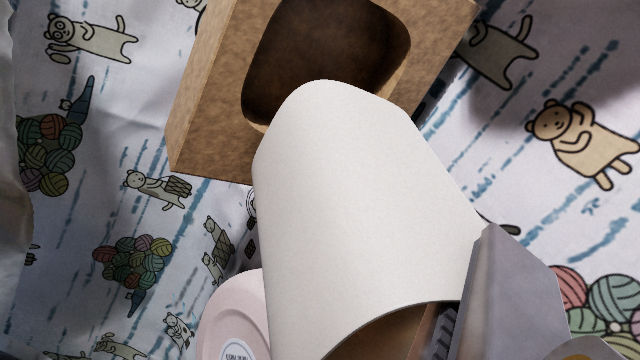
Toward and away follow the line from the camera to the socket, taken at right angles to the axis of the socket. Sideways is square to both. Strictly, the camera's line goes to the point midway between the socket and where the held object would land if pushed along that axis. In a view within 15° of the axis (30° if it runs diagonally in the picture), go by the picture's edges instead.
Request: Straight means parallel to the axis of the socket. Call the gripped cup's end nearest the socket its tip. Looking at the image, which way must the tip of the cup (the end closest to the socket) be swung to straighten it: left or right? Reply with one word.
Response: left
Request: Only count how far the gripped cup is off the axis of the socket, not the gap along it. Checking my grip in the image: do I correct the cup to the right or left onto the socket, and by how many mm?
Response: Right, 18.1 mm
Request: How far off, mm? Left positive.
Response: 18.1 mm
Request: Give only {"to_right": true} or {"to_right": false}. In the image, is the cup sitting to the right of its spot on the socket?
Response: {"to_right": false}
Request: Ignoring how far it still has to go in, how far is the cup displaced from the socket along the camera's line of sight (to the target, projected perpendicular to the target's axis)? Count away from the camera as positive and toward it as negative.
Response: +26.4 mm
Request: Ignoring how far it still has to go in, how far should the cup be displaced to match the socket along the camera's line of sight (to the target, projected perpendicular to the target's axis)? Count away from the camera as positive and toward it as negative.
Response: -26.4 mm
